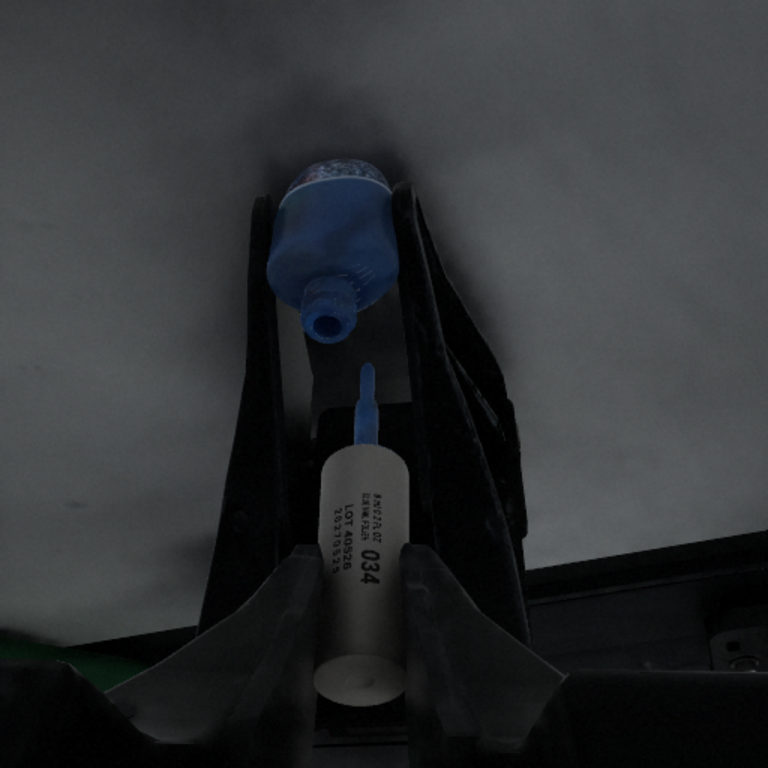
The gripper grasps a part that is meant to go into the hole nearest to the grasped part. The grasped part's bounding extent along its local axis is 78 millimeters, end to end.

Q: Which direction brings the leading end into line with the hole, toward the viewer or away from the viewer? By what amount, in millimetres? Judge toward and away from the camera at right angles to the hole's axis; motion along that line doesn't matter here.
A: 6 mm toward

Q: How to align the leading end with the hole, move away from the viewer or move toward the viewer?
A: toward

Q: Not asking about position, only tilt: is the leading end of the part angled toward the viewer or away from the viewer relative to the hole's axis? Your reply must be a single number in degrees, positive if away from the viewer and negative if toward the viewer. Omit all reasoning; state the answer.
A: 8

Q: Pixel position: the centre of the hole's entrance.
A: (327, 326)

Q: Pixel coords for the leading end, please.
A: (367, 364)

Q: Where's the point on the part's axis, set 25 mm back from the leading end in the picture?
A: (365, 441)

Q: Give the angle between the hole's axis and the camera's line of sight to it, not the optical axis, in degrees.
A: 43

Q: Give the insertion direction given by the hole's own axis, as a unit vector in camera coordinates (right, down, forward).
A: [0.01, -0.73, 0.68]

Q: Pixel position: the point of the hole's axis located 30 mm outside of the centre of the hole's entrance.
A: (319, 430)

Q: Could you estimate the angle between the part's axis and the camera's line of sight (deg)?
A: 38

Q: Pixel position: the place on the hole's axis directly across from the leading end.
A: (326, 344)

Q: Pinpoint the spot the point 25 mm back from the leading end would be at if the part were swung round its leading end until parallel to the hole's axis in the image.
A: (365, 452)

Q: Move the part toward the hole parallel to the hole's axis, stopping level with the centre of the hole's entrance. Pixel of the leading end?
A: (368, 346)
